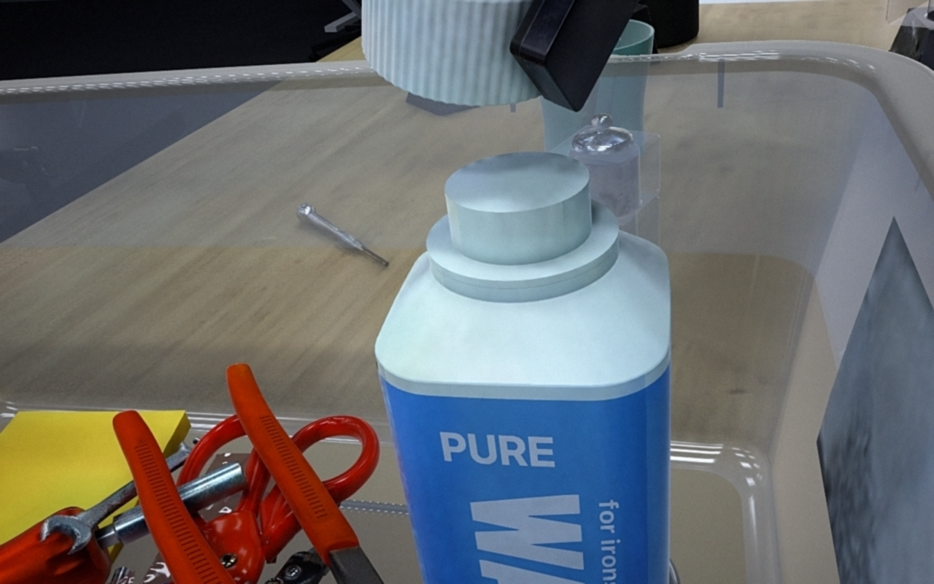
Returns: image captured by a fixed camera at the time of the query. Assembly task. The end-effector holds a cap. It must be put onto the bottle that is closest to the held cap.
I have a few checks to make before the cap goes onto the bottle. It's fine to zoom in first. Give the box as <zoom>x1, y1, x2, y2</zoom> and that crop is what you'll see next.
<zoom>340, 0, 690, 350</zoom>
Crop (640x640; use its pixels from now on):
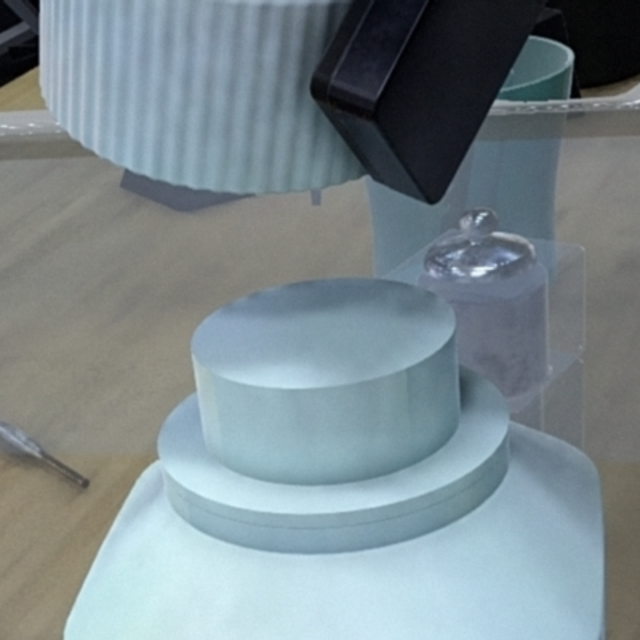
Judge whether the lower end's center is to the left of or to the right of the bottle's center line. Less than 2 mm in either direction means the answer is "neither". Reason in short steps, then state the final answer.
Lower end at (234, 90), bottle at (322, 328)
Gap along the axis ≈ 22.7 mm
Pushed straight on, it lands at (258, 291)
Its miss has a component of 59.6 px left
Scale that way ≈ 9.17 px/mm
Offset = 59.6 / 9.17 = 6.5 mm
Answer: Left
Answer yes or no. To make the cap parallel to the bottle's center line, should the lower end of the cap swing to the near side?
Yes
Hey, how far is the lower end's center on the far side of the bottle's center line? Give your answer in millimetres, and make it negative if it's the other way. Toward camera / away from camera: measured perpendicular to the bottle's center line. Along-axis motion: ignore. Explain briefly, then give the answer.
Lower end at (234, 90), bottle at (322, 328)
Gap along the axis ≈ 22.7 mm
Pushed straight on, it lands at (258, 291)
Its miss has a component of 44.1 px to the far side
Scale that way ≈ 3.58 px/mm
Offset = 44.1 / 3.58 = 12.3 mm
Answer: 12.3
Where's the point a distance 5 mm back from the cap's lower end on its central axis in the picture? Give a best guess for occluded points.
(238, 45)
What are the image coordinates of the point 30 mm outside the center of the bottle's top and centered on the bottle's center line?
(294, 39)
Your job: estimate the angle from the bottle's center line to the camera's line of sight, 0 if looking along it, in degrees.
66°
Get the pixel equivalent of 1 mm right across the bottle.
9.5
